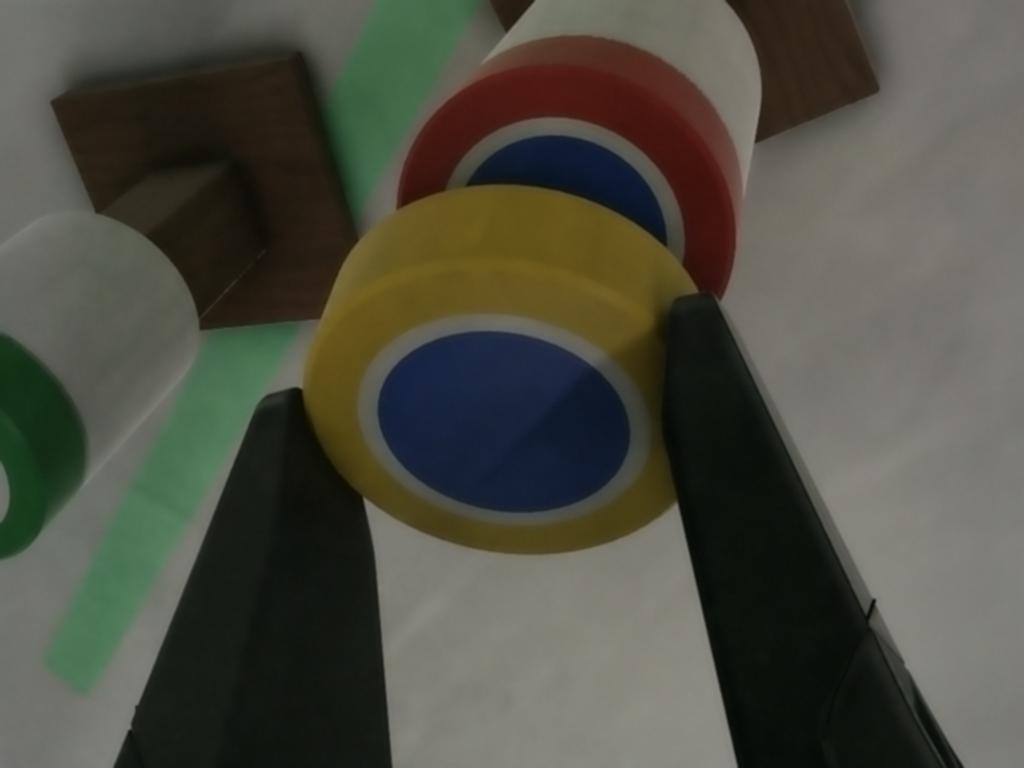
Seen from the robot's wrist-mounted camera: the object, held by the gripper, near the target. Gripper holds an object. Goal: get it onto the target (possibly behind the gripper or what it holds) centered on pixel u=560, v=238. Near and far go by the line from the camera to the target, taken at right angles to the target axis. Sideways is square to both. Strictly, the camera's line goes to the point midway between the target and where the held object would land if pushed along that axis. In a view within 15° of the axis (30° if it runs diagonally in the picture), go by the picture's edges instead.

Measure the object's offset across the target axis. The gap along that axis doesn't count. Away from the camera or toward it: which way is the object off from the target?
away
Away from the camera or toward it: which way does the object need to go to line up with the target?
toward
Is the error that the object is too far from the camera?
Yes
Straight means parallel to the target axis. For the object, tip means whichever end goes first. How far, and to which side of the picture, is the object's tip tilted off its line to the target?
9.3° to the left
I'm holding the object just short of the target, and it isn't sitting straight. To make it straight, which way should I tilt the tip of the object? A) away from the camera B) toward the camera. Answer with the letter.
A
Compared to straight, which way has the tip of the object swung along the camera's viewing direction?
Toward the camera
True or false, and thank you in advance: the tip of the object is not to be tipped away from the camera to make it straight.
False
